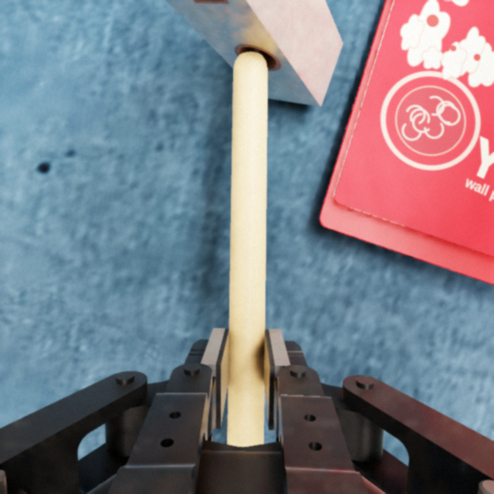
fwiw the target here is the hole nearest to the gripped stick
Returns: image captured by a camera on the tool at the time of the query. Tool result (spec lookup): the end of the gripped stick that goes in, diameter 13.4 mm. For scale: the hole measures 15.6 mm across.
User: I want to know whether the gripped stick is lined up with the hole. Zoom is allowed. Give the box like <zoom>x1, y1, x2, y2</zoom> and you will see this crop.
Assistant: <zoom>90, 0, 320, 230</zoom>
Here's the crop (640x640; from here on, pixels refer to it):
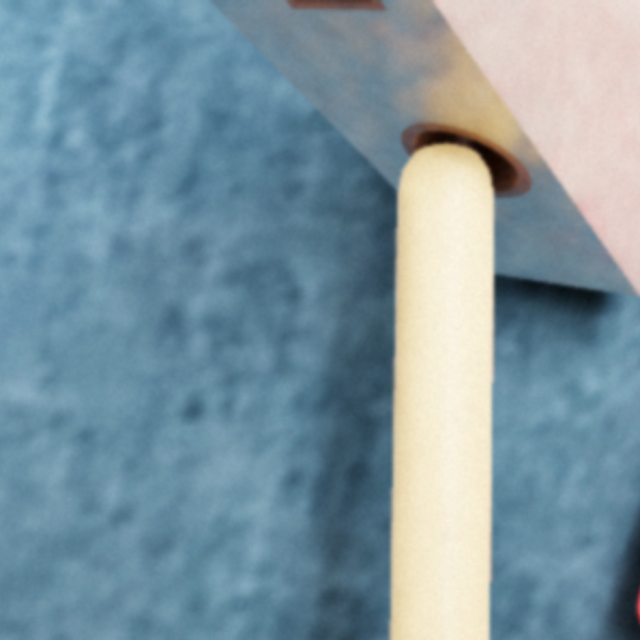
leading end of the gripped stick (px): (446, 149)
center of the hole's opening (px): (466, 162)
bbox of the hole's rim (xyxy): [413, 130, 518, 191]
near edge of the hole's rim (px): (474, 139)
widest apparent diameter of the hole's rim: 113 px
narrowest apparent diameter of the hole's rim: 45 px
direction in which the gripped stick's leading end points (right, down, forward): [0.01, -0.99, -0.11]
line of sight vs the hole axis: 69°
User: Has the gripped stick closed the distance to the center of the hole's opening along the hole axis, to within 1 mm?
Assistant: yes
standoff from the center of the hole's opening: 0.8 mm
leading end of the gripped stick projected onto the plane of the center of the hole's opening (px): (448, 143)
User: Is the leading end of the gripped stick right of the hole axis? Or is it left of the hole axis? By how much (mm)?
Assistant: left, 3.1 mm
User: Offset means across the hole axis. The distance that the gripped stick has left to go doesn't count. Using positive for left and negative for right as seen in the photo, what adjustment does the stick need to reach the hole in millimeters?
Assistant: -3.1 mm
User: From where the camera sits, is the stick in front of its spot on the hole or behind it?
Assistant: in front
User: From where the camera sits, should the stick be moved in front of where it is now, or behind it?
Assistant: behind
